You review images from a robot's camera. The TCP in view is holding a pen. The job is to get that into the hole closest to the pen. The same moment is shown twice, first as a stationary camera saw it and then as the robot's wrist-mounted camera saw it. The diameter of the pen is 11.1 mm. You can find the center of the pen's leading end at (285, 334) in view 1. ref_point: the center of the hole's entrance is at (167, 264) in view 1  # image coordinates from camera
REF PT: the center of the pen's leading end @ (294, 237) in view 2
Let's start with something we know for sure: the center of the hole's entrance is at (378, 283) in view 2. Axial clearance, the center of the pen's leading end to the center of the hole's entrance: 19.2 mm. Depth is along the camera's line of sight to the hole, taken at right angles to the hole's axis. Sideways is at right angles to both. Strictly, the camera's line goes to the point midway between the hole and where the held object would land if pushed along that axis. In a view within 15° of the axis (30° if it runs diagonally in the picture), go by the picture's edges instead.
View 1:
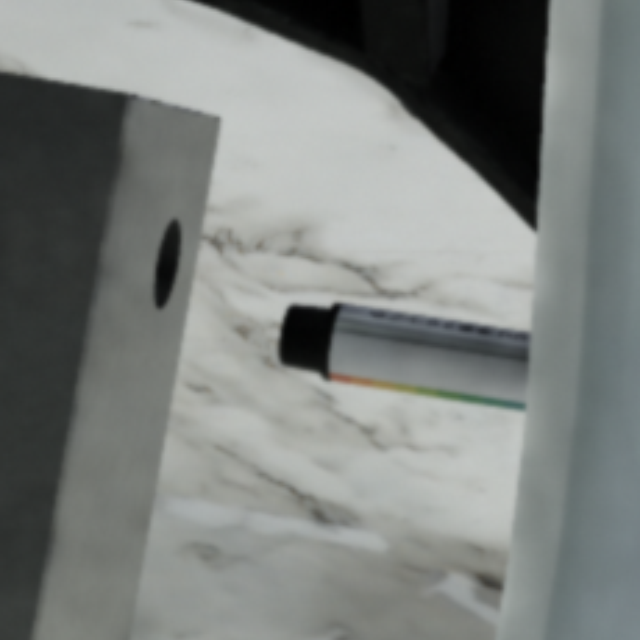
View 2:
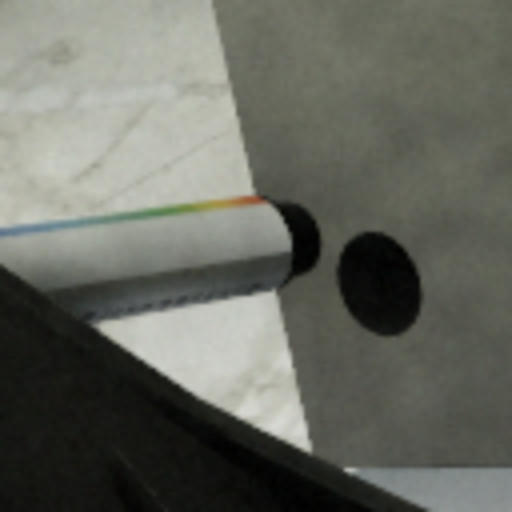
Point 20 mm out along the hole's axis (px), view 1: (304, 288)
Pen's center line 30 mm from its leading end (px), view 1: (496, 367)
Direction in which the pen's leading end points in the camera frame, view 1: [-0.96, -0.15, 0.25]
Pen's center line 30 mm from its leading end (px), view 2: (126, 263)
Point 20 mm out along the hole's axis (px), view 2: (282, 298)
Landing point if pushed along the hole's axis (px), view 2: (385, 227)
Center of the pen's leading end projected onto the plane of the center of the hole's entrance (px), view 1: (153, 310)
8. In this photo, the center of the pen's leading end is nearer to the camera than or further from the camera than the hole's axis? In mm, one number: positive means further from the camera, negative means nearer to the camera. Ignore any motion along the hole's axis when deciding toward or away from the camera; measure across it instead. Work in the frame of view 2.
-3.2
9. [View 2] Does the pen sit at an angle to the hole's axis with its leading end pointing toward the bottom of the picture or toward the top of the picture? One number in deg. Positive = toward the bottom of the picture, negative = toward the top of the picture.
-1
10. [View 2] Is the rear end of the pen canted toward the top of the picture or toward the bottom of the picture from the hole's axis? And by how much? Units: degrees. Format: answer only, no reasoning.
Down, 1 degree
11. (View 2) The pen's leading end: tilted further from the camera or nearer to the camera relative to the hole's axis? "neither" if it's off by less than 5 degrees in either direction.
neither
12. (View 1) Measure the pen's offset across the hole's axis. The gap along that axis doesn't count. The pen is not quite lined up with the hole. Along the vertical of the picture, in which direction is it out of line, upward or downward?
Downward
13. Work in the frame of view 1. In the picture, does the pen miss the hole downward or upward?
It misses downward in the picture.
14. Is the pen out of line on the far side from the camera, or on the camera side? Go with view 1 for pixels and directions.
On the camera side, 3.2 mm.
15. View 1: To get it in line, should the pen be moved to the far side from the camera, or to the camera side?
To the far side from the camera, 3.2 mm.
